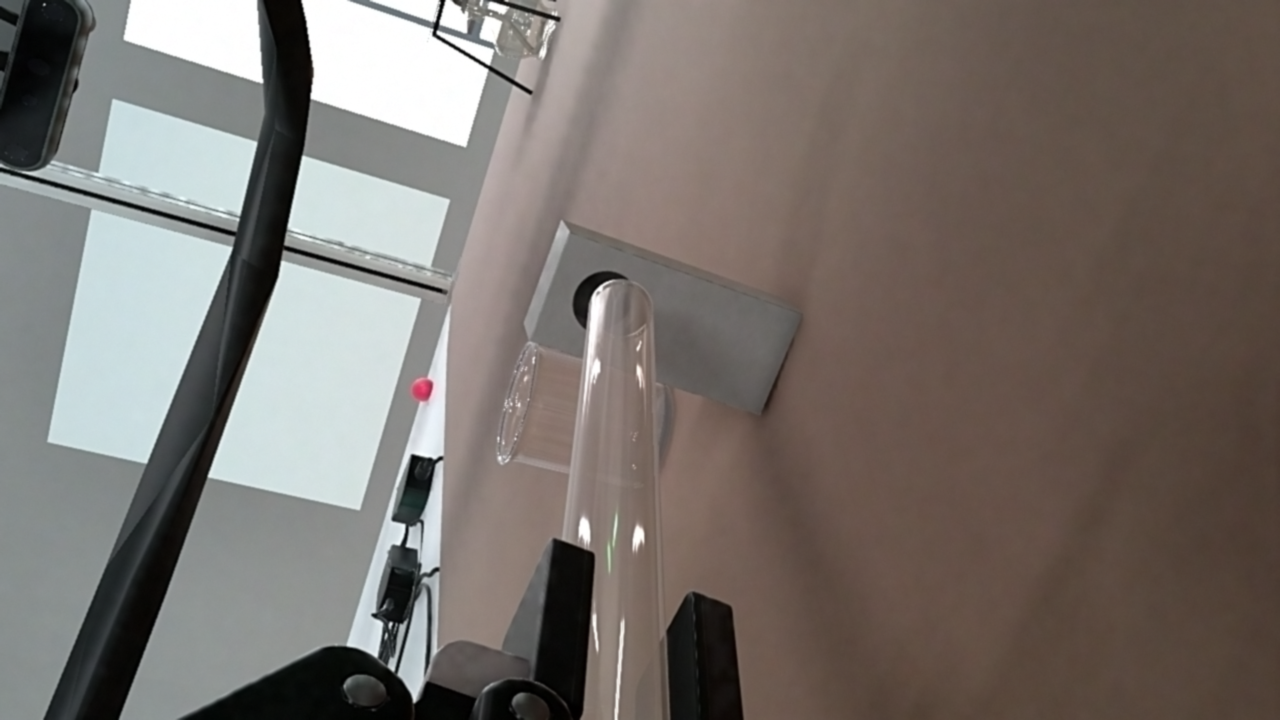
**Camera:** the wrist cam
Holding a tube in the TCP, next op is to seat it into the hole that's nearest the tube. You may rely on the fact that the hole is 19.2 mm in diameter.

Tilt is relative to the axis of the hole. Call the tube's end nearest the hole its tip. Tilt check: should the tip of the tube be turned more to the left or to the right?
left
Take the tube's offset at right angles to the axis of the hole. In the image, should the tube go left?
Yes
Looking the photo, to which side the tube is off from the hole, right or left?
Right
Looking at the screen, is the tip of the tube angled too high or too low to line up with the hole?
Too high
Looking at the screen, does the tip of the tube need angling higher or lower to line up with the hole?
Lower
